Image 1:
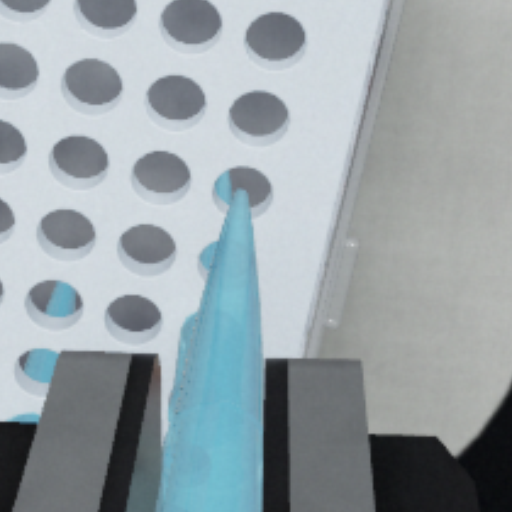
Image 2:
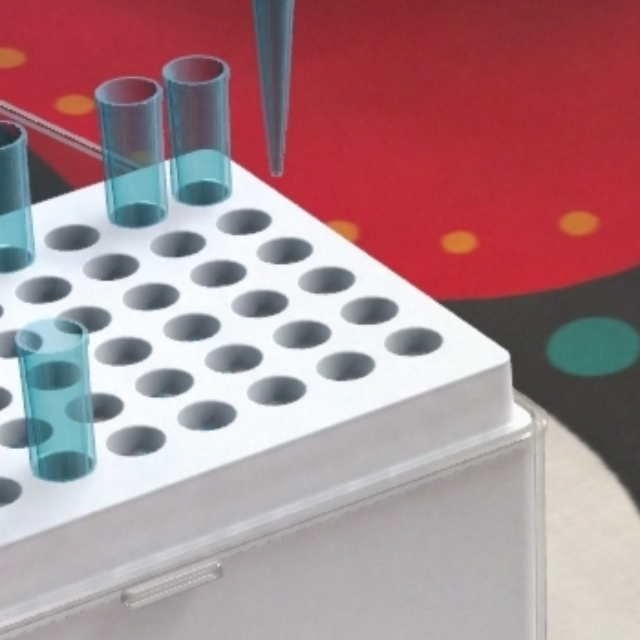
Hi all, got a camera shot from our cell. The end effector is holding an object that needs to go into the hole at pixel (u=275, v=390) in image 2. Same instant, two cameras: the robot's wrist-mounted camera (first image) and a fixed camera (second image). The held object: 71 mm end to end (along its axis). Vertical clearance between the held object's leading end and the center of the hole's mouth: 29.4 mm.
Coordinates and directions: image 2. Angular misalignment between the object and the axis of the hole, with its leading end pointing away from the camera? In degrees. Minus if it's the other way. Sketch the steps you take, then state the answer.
If it were straight, the object would be seen about 63° from end-on
It's seen about 65° from end-on
Its rear end leans 65 - 63 = 2° away from the camera, so its leading end points towards the camera
Answer: -2
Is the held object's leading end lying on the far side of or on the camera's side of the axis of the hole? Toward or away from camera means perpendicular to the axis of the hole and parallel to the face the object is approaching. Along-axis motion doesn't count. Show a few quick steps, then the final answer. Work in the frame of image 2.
Image 2: leading end at (276, 174), hole at (275, 390)
Image 1: leading end at (240, 195), hole at (258, 120)
Let g be the gap along the axis, d the offset away from image 2's camera, and s the offset to the right in image 2
s ≈ 1.9 mm
In image 2 it looks 27.3 mm out along the axis: 0.87 g + 0.5 d = 27.3
In image 1 it looks 8.1 mm out along the axis: 0.39 g - 0.58 d - 0.71 s = 8.1
Solving: g = 29.4 mm, d = 3.5 mm
Answer: Far side
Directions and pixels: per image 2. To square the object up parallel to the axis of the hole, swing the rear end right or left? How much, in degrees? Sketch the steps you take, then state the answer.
Leading end at (276, 174)
20 mm back along its center line: (273, 28)
If it were straight, that would be at (267, 31)
The difference has a component of 6.1 px right
At about 8.04 px/mm, that's 6.1 / 8.04 = 0.8 mm
Its rear end leans asin(0.8 / 20) = 2° that way, so its leading end points left
Answer: Left, 2°
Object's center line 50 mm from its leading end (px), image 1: (217, 435)
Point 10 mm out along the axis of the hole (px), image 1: (257, 153)
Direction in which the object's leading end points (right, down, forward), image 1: [0.05, -0.32, 0.95]
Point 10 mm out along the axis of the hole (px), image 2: (271, 322)
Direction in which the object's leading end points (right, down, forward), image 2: [0.03, 0.89, 0.46]
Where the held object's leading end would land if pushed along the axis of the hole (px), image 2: (289, 375)
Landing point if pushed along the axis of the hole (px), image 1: (247, 92)
